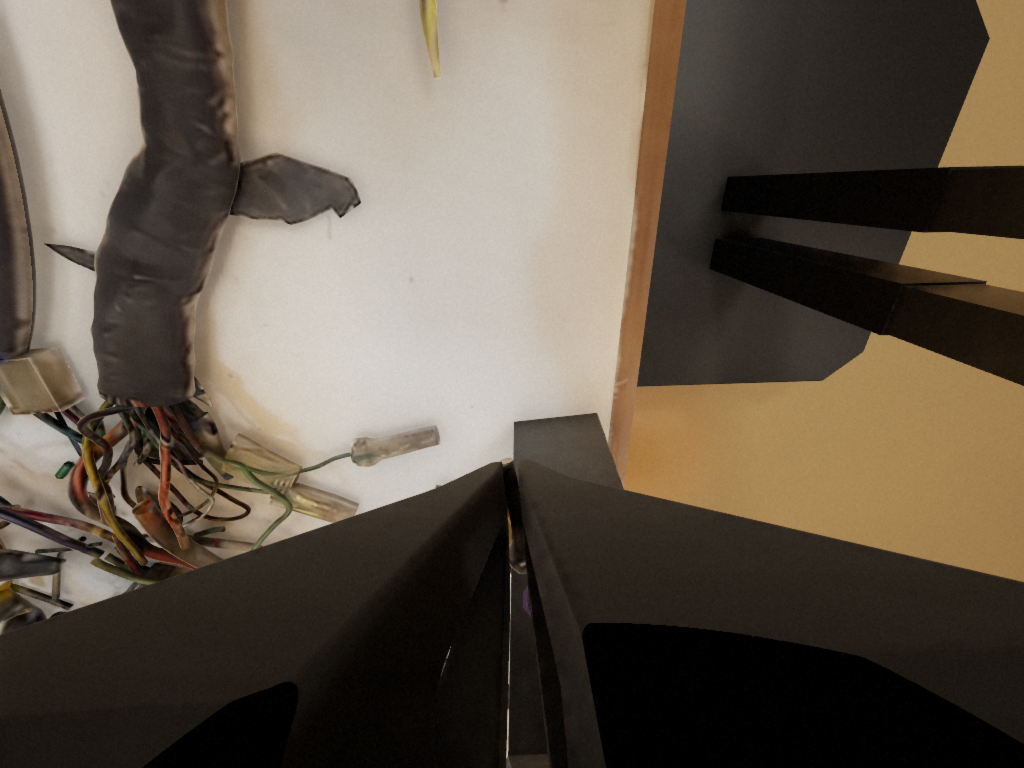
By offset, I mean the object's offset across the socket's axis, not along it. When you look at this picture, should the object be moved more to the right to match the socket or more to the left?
right
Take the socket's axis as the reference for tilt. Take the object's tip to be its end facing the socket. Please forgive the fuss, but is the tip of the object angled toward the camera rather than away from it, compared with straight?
Yes
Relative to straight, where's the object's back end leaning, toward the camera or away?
It's leaning away from the camera.
